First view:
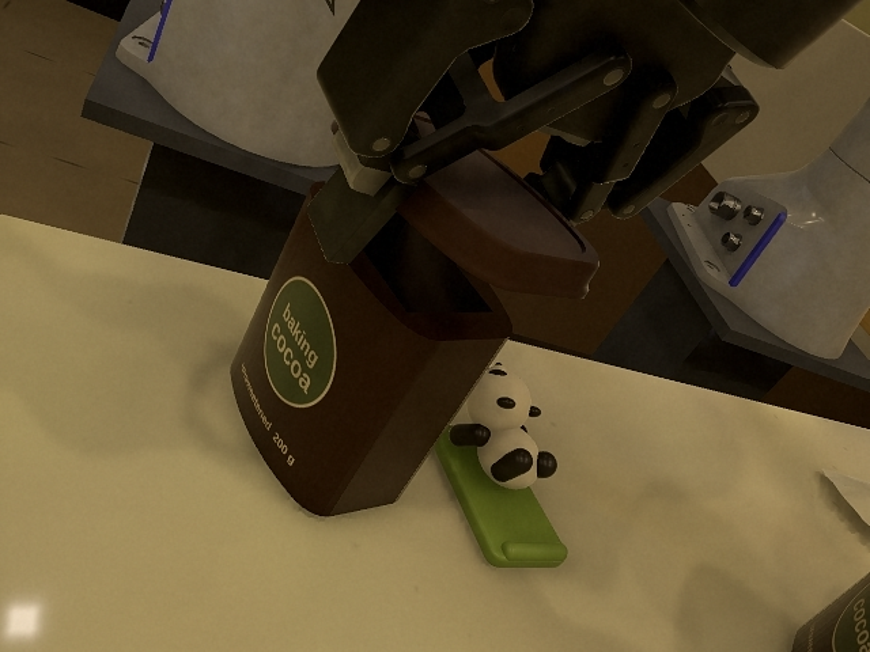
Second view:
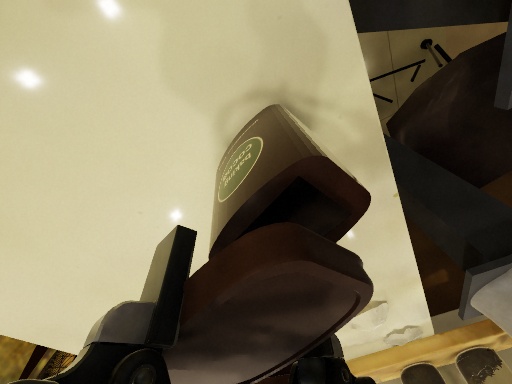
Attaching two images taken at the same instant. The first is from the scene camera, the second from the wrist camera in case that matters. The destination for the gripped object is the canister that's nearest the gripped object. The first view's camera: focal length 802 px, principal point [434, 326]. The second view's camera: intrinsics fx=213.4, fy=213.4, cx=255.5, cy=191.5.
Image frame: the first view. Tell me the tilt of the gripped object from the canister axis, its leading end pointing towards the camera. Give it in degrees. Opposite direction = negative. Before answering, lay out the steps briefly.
Leading end at [454, 206]
10 mm back along its center line: [469, 180]
If it were straight, that would be at [468, 181]
The difference has a component of 1.2 px away from the camera
At about 1.12 px/mm, that's 1.2 / 1.12 = 1.1 mm
Its tail end leans asin(1.1 / 10) = 6° that way, so its leading end points towards the camera
Final answer: 6
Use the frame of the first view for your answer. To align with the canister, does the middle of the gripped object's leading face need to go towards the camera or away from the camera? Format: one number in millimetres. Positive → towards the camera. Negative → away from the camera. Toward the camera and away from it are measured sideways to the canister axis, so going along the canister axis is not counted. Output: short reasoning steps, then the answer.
The first view: leading end at [454, 206], canister at [409, 256]
The second view: leading end at [247, 313], canister at [285, 234]
Let g be the gap along the axis, d the offset away from the first view's camera, and s the offset to the right in the first view
s ≈ 5.2 mm
In the first view it looks 21.5 mm out along the axis: 0.89 g + 0.46 d = 21.5
In the second view it looks -25.2 mm across the axis (right is positive): 0.98 d - 0.2 s = -25.2
Solving: g = 36.9 mm, d = -24.7 mm
Final answer: -24.7
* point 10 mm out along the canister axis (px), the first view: [421, 235]
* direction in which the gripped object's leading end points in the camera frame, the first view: [-0.47, 0.78, 0.42]
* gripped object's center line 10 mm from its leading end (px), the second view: [251, 339]
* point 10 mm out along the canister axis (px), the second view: [289, 248]
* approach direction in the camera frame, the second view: [-0.11, -0.57, 0.82]
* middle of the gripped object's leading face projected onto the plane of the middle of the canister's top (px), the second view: [242, 246]
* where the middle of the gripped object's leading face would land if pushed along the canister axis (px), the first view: [406, 291]
